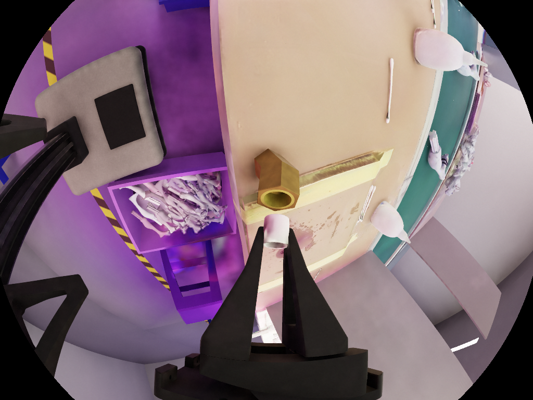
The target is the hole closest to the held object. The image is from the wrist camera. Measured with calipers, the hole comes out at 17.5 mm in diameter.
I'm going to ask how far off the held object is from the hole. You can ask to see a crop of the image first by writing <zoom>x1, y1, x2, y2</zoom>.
<zoom>240, 170, 340, 270</zoom>
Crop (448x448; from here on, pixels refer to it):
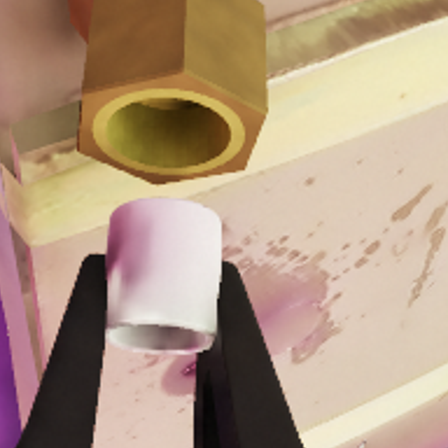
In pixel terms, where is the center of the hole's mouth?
(168, 134)
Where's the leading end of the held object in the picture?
(165, 220)
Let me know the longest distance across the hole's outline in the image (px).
126 px
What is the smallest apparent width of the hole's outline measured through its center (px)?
70 px
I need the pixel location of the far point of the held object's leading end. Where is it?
(163, 241)
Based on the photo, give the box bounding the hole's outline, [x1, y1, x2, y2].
[105, 97, 231, 167]
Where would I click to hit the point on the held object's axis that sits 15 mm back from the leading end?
(159, 320)
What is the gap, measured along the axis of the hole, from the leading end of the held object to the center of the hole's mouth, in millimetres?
8.8 mm
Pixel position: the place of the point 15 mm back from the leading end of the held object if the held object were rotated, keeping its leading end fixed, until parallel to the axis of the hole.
(159, 318)
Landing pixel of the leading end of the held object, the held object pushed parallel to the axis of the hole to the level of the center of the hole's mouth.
(168, 167)
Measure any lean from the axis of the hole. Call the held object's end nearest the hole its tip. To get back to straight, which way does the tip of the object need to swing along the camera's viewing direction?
Away from the camera
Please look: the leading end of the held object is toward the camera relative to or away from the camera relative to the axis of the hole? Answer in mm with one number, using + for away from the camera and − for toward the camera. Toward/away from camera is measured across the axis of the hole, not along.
8.6
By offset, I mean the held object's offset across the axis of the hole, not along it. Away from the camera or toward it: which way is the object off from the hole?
away
